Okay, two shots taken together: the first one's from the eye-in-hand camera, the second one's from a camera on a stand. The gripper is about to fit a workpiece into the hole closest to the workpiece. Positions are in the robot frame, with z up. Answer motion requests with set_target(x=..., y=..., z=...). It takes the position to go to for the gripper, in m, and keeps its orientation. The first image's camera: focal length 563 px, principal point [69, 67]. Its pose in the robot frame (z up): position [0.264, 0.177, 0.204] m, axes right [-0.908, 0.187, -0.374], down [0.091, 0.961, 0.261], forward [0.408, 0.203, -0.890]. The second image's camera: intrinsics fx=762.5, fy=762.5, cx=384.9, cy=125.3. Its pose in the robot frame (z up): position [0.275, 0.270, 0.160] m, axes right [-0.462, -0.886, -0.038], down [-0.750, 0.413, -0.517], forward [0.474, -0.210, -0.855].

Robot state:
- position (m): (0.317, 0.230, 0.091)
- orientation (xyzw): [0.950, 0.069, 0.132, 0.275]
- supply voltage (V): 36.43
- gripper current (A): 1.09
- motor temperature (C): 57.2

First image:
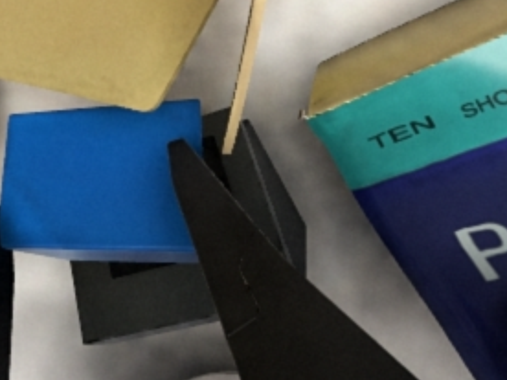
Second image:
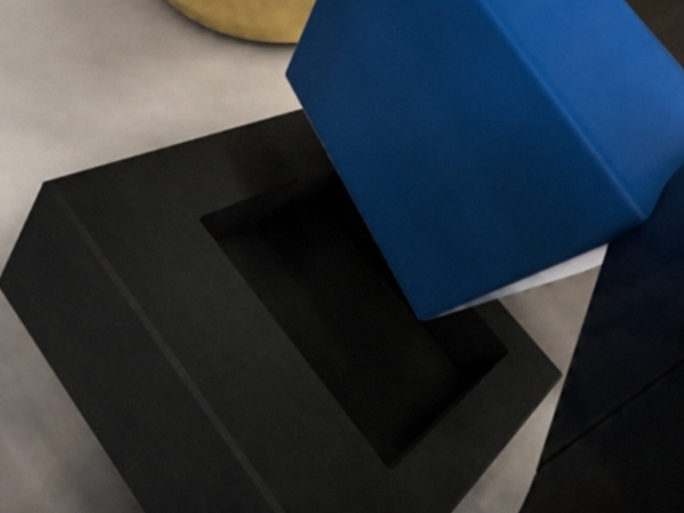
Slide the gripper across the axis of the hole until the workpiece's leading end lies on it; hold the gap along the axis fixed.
set_target(x=0.315, y=0.228, z=0.089)
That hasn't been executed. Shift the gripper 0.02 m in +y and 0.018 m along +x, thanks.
set_target(x=0.335, y=0.250, z=0.091)
